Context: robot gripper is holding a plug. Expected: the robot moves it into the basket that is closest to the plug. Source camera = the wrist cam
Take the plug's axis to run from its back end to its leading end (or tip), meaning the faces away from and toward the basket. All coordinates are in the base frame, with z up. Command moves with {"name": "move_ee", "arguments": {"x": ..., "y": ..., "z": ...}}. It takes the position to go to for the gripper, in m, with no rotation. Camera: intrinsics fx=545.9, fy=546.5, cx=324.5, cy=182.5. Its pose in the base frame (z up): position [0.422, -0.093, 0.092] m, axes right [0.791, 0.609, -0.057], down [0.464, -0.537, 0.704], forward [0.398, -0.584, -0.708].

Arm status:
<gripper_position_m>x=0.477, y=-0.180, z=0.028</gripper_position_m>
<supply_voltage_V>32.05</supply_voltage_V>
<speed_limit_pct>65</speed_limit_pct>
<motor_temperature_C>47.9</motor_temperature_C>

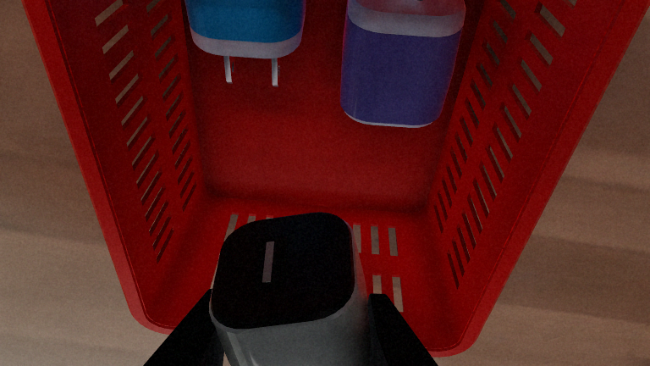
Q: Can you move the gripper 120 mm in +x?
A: {"name": "move_ee", "arguments": {"x": 0.597, "y": -0.180, "z": 0.028}}

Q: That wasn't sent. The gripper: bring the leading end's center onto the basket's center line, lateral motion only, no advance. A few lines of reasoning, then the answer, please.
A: Now at x=0.477, y=-0.180, z=0.028
Move by x=-0.004, y=0.008, z=0.000
x: 0.477 - 0.004 = 0.473
y: -0.180 + 0.008 = -0.172
z: 0.028 + 0.000 = 0.028
=> {"name": "move_ee", "arguments": {"x": 0.473, "y": -0.172, "z": 0.028}}
